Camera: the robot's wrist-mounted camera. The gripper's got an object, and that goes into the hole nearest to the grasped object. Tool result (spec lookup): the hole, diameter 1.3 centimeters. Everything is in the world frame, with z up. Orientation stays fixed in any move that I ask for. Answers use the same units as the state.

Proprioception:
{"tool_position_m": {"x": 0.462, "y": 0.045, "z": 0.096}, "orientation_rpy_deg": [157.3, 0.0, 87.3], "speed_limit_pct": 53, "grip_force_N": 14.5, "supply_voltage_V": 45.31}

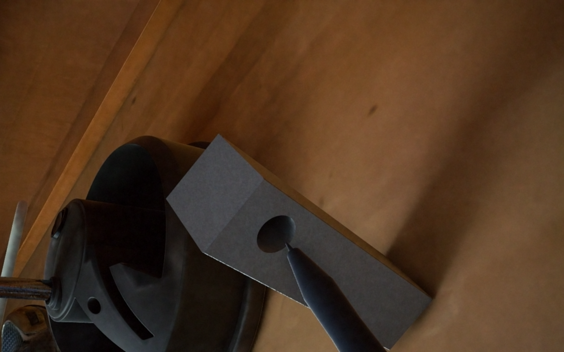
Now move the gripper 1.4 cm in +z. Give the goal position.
{"x": 0.462, "y": 0.045, "z": 0.110}
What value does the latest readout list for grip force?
14.5 N
